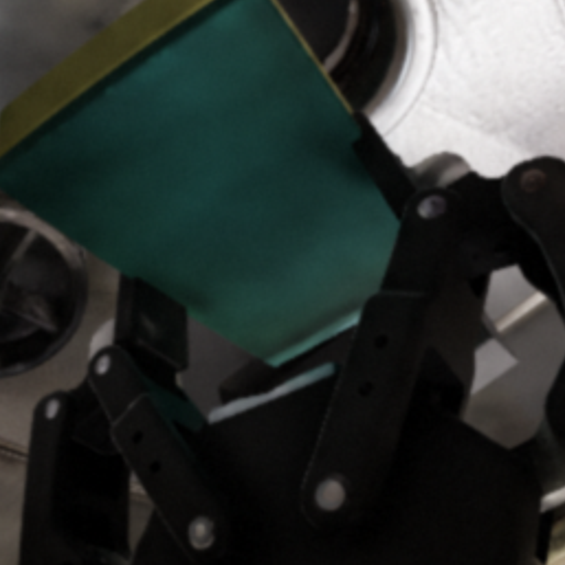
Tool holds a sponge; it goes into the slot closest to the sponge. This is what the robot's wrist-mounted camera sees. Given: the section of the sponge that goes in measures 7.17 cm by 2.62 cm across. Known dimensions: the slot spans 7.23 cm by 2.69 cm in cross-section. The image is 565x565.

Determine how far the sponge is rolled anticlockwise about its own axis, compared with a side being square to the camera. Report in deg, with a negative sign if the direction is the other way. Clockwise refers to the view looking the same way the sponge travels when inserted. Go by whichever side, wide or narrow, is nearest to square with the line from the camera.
-19
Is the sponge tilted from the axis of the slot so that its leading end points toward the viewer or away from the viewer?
away
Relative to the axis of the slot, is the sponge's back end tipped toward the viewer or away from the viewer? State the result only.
toward
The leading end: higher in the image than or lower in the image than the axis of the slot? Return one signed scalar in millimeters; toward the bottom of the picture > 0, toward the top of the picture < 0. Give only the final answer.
-32.2
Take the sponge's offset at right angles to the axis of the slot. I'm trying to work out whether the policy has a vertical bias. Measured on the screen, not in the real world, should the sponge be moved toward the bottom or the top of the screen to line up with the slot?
Bottom
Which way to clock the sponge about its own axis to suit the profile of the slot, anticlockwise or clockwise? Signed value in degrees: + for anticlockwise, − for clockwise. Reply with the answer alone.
+4
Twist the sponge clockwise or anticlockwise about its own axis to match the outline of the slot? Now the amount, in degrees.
4° anticlockwise
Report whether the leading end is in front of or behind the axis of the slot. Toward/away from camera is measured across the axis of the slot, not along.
in front
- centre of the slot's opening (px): (295, 364)
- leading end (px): (349, 292)
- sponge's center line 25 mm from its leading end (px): (318, 263)
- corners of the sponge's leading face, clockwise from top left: (257, 312), (422, 215), (453, 269), (275, 369)
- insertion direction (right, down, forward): [0.56, 0.50, 0.66]
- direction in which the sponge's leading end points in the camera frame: [0.45, 0.52, 0.73]
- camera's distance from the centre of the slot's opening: 23.2 cm
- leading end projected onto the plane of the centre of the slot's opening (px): (358, 299)
